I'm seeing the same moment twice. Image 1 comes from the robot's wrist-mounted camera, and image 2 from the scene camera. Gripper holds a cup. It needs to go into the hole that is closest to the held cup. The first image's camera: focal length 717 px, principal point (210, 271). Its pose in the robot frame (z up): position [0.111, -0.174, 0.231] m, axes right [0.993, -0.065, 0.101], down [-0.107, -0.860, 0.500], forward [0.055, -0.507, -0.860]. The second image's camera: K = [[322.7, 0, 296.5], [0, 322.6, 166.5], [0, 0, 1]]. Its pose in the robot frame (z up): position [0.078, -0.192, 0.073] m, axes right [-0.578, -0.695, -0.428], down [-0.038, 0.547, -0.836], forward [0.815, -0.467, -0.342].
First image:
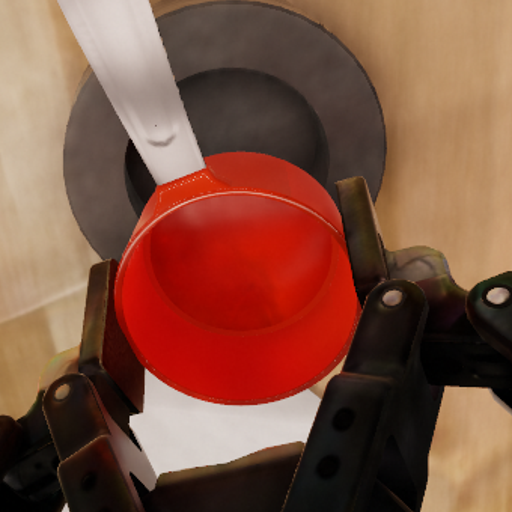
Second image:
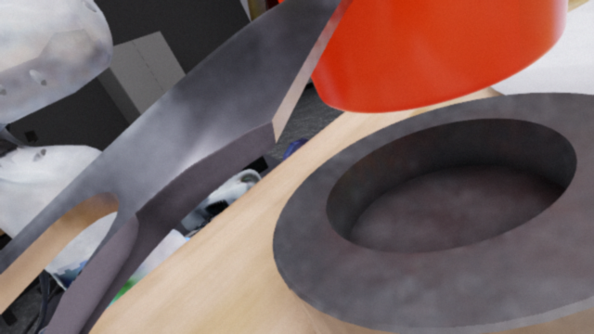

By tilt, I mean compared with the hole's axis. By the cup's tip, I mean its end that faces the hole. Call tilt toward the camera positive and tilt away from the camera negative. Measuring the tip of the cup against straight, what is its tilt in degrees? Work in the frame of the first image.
-5°
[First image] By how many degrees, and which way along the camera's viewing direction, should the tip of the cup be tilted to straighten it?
5° toward the camera
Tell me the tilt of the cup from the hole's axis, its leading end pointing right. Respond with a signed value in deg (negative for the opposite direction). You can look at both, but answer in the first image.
+8
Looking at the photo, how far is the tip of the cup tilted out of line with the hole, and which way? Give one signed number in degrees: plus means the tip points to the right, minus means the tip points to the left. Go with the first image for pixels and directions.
8°
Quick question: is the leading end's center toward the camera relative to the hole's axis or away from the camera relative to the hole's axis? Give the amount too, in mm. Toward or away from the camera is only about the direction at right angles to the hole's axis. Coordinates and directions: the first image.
11.9 mm away
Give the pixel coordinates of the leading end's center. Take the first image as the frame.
(240, 250)
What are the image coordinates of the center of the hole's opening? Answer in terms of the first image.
(227, 171)
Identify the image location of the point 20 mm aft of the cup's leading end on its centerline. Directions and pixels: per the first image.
(239, 283)
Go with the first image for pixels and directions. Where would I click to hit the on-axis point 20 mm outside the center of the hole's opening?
(236, 197)
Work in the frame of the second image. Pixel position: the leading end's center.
(423, 59)
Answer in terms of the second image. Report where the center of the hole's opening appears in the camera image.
(429, 172)
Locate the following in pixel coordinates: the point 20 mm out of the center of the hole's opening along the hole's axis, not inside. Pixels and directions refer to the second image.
(407, 110)
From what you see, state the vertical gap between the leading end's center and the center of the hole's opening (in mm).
29.1
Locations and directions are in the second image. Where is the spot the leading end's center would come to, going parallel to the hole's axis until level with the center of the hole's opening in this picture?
(451, 150)
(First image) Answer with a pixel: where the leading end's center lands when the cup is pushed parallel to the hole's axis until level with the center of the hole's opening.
(228, 207)
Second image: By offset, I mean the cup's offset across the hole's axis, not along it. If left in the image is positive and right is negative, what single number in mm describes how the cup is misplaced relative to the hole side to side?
-7.7 mm
